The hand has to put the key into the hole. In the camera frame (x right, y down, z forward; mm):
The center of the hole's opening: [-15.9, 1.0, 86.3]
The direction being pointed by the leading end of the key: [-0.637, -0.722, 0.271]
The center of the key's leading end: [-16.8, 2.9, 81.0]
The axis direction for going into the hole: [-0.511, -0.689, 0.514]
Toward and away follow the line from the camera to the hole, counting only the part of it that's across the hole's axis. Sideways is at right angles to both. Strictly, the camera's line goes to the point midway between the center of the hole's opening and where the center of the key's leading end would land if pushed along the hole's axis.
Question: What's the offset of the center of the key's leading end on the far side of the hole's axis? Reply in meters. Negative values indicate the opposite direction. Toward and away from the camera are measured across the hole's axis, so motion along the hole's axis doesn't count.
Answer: -0.0036

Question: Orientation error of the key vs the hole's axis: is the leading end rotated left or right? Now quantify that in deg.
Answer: Left, 7.6°

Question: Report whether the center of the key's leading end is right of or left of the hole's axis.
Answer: Left

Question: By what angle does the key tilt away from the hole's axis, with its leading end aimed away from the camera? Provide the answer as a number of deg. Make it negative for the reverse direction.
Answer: -13.9
